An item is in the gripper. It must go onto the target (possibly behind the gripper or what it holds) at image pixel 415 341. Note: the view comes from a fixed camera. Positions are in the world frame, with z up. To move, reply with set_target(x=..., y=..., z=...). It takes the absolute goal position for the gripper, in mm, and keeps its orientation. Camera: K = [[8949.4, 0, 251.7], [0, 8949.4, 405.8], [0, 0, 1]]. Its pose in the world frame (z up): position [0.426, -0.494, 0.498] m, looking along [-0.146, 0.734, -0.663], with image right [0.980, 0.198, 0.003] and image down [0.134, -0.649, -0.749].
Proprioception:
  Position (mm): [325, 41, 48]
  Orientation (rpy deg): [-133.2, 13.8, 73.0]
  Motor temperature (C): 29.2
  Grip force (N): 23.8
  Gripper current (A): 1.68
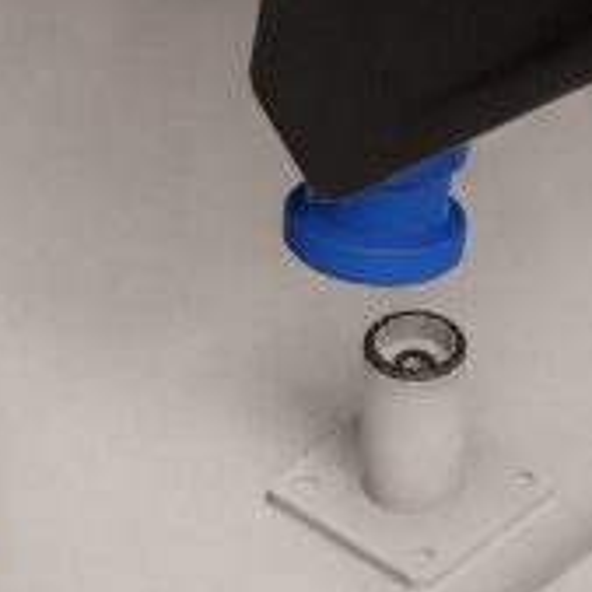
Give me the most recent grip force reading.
23.8 N
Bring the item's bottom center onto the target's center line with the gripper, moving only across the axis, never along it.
set_target(x=328, y=46, z=48)
